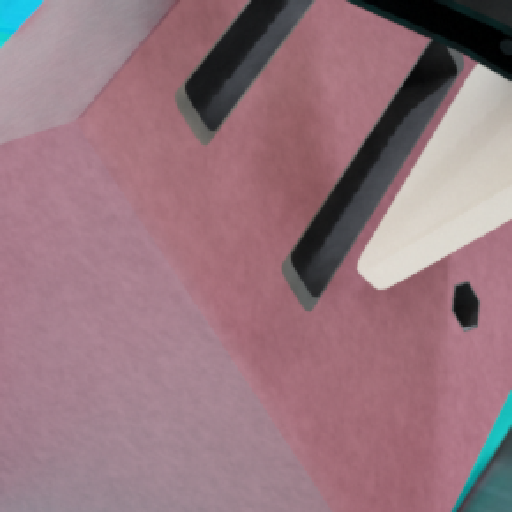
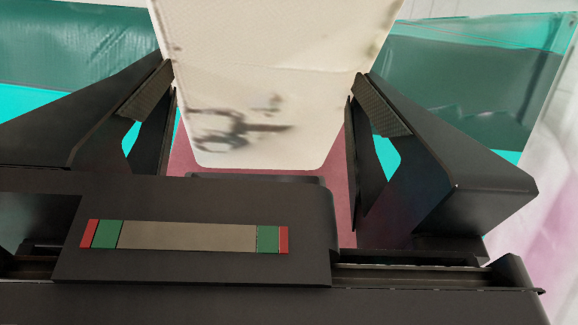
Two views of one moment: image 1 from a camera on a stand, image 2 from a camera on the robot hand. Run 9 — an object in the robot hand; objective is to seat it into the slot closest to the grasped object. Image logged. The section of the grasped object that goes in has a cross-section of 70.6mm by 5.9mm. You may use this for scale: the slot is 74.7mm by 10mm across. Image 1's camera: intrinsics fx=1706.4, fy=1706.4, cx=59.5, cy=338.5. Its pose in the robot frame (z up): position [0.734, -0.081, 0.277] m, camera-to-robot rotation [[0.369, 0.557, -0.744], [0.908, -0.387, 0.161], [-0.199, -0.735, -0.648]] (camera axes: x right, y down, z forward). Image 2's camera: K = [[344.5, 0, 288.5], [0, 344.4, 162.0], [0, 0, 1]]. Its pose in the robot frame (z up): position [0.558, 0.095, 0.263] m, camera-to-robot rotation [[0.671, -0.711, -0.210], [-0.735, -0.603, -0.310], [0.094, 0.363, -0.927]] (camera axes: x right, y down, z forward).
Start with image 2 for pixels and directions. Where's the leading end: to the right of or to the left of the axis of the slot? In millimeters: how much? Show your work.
Leading end at (260, 165), slot at (256, 180)
Gap along the axis ≈ 8.5 mm
Pushed straight in, it lands at (259, 175)
Its miss has a component of 3.2 px to the right
Scale that way ≈ 1.72 px/mm
Offset = 3.2 / 1.72 = 1.9 mm
Final answer: 1.9 mm right
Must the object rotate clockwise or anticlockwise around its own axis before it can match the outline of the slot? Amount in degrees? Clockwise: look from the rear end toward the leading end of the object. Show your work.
Across its leading end, its midline runs from (203, 163) to (315, 166)
Matched to the slot, that would run from (203, 163) to (315, 167)
So it's rolled about 1° anticlockwise
Final answer: 1° clockwise
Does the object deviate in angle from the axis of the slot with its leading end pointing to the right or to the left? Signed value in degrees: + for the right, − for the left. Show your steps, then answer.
Leading end at (260, 165)
50 mm back along its center line: (265, 115)
If it were straight, that would be at (264, 91)
The difference has a component of 1.9 px to the right
At about 2.2 px/mm, that's 1.9 / 2.2 = 0.9 mm
Its rear end leans asin(0.9 / 50) = 1° that way, so its leading end points to the left
Final answer: -1
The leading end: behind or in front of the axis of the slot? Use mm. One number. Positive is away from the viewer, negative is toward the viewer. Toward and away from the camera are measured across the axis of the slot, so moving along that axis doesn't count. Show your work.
Image 2: leading end at (260, 165), slot at (256, 180)
Image 1: leading end at (424, 173), slot at (380, 157)
Let g be the gap along the axis, d the offset away from image 2's camera, and s the offset to the right in image 2
s ≈ 1.8 mm
In image 2 it looks 8.9 mm out along the axis: 0.66 g + 0.75 d - 0.01 s = 8.9
In image 1 it looks 4.8 mm across the axis (down is positive): 0.89 d + 0.45 s = 4.8
Solving: g = 8.4 mm, d = 4.5 mm
Final answer: 4.5
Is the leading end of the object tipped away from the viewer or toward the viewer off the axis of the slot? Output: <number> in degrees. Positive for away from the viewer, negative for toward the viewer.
18
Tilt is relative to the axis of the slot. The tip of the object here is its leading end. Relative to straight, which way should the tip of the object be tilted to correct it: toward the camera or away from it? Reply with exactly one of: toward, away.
toward
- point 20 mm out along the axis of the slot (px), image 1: (471, 135)
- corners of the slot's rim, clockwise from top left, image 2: (191, 172), (318, 176), (320, 189), (188, 185)
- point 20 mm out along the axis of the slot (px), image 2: (257, 156)
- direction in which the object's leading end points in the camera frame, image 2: [-0.12, 0.45, 0.89]
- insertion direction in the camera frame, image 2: [-0.10, 0.70, 0.71]
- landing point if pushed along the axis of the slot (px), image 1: (386, 182)
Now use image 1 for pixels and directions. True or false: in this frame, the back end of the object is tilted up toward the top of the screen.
True
